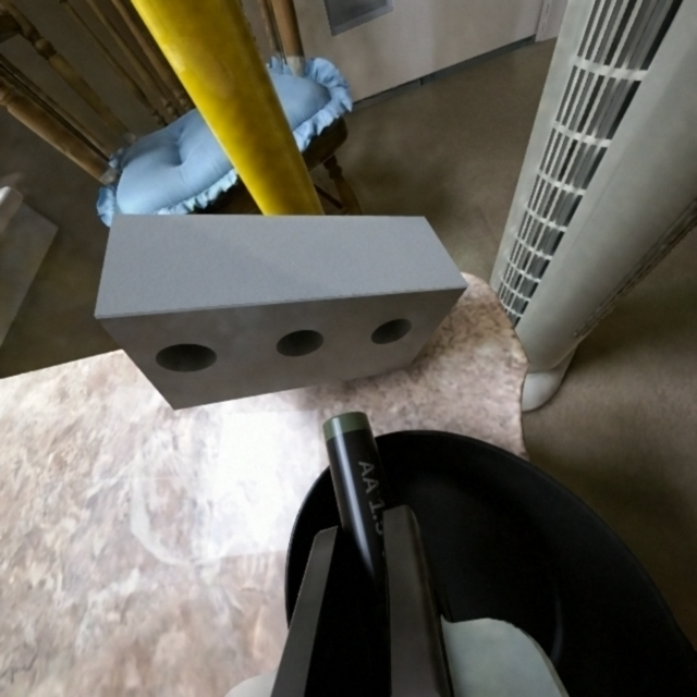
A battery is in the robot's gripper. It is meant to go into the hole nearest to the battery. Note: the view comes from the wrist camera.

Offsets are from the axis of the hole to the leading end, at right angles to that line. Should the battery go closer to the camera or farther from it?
Closer
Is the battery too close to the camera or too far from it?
Too far
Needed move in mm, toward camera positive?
6.6 mm
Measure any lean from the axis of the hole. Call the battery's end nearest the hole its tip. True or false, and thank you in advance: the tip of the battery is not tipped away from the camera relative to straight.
False
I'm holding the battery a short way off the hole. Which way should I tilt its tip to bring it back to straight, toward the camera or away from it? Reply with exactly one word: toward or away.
toward
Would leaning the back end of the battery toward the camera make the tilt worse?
Yes
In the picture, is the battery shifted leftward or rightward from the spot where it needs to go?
It's shifted rightward.
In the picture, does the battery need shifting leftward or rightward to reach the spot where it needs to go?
It needs shifting leftward.
